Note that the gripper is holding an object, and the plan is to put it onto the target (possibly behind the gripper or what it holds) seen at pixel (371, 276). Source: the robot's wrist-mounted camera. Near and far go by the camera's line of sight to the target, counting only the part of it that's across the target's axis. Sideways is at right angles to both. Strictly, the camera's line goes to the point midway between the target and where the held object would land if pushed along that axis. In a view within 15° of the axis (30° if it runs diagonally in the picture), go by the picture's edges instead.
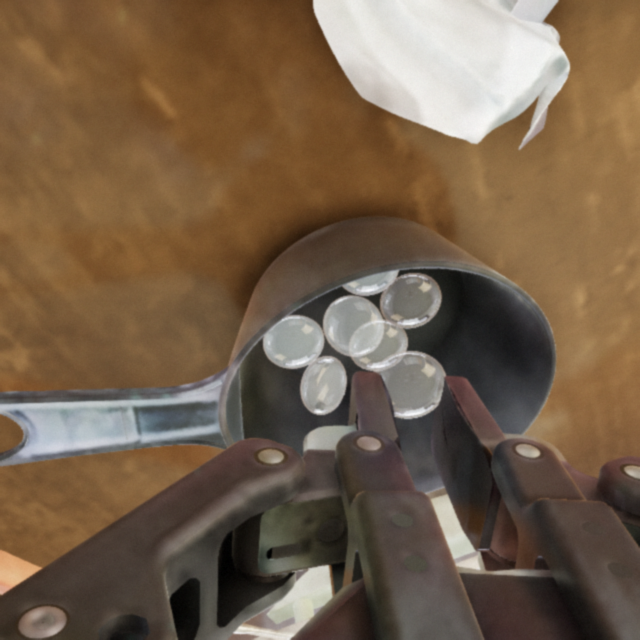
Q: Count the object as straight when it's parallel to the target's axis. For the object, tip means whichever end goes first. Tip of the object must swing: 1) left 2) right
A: 1
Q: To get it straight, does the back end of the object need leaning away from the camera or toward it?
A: Away from the camera
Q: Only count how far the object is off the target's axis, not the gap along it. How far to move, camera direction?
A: 10 mm toward the camera.
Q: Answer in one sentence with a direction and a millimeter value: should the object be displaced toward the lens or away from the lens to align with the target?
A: It should be displaced 10 mm toward the lens.
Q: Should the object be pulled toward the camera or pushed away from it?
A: pulled
